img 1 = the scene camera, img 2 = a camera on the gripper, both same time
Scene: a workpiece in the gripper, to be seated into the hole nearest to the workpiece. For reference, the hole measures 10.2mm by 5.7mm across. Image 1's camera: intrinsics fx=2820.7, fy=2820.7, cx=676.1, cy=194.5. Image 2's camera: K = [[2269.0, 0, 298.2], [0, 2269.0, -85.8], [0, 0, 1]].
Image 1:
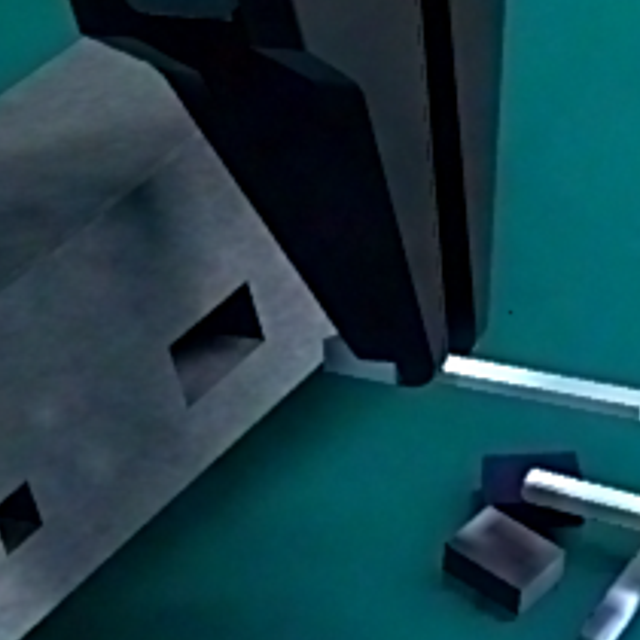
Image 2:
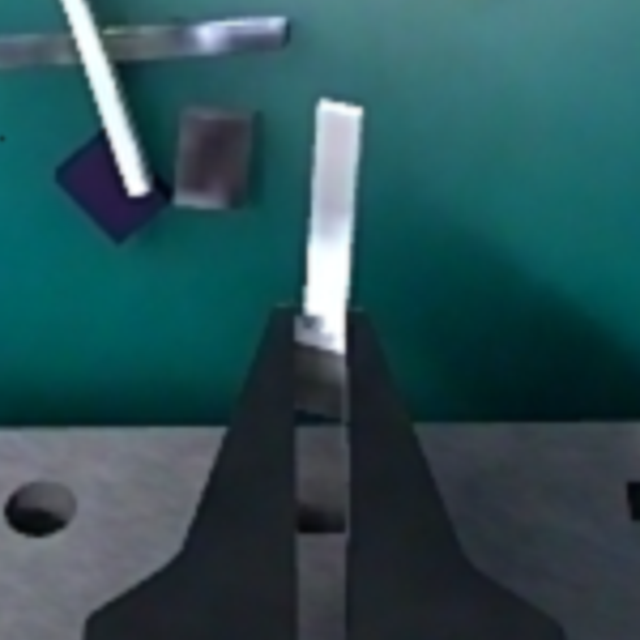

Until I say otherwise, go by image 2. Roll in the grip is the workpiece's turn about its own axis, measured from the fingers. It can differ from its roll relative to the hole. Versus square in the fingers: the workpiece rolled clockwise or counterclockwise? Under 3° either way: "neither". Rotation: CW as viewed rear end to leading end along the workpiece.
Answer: clockwise

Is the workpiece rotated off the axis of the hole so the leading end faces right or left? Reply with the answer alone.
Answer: left

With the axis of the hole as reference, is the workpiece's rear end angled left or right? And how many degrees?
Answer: 4° right

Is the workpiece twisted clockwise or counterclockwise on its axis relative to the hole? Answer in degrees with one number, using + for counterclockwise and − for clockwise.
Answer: -16

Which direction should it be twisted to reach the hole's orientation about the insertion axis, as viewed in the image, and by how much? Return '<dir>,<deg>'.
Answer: counterclockwise,16

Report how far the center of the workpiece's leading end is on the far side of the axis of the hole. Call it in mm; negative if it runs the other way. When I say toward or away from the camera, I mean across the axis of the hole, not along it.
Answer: -0.3
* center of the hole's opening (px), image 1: (217, 343)
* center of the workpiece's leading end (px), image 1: (354, 343)
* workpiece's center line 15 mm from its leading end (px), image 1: (508, 371)
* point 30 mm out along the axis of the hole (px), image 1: (536, 387)
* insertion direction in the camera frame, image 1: [-0.86, -0.08, 0.51]
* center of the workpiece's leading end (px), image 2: (318, 401)
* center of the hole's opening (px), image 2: (346, 504)
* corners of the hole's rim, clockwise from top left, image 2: (282, 477), (410, 475), (413, 532), (281, 534)
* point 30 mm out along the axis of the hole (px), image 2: (341, 219)
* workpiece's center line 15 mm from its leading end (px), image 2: (328, 255)
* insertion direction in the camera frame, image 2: [0.02, 0.82, 0.57]
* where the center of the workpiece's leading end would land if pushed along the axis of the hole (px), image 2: (320, 508)
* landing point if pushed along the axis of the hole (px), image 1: (232, 326)

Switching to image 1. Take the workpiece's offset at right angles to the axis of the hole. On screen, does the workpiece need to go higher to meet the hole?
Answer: No

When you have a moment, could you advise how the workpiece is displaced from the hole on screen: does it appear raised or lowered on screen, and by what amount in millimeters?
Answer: Raised, 1.5 mm
